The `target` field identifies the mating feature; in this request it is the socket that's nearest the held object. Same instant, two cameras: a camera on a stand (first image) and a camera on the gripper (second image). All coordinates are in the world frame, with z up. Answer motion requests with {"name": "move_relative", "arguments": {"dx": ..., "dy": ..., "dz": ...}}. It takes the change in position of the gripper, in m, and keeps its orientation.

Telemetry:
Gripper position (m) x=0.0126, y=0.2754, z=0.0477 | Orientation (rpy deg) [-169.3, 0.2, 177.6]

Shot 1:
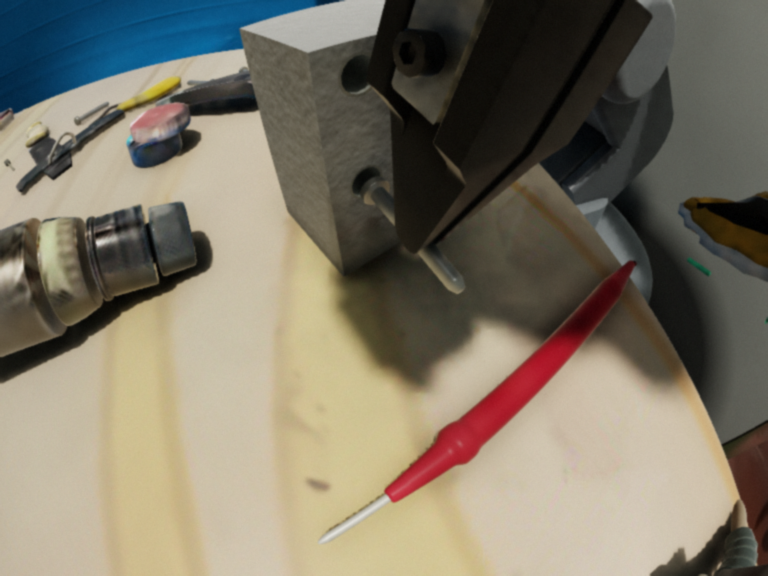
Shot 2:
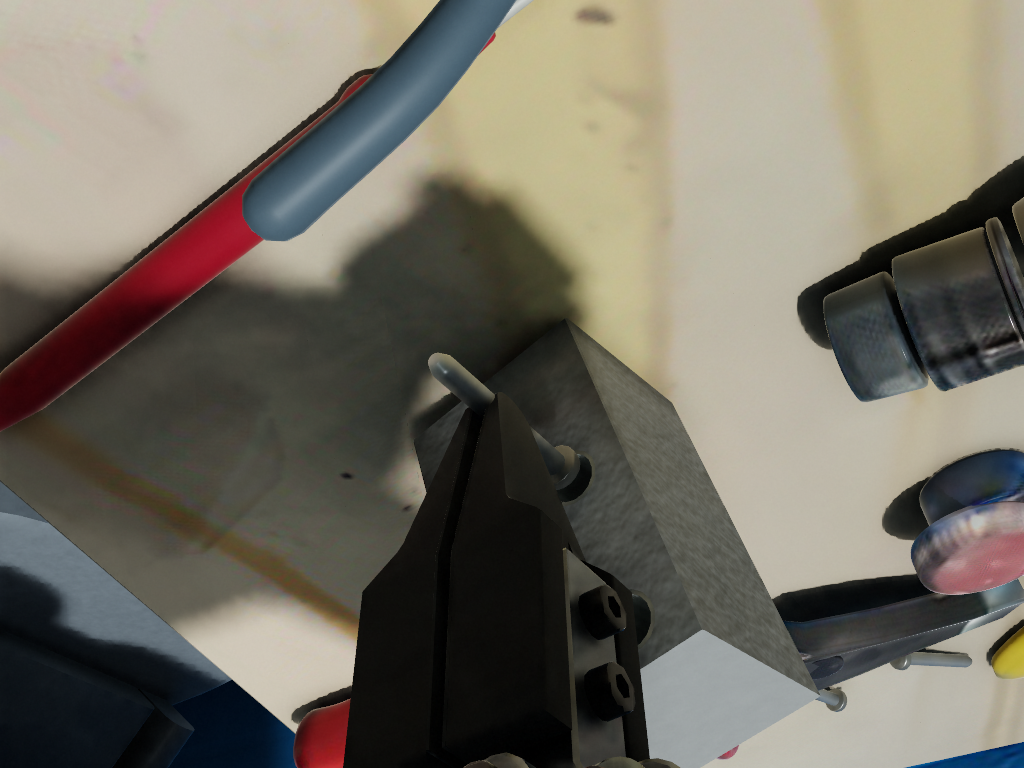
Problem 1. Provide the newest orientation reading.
[-169.3, 0.2, 177.6]
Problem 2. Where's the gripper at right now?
x=0.0126, y=0.2754, z=0.0477
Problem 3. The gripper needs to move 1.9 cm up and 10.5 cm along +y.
{"name": "move_relative", "arguments": {"dx": 0.0000, "dy": 0.1050, "dz": 0.0190}}
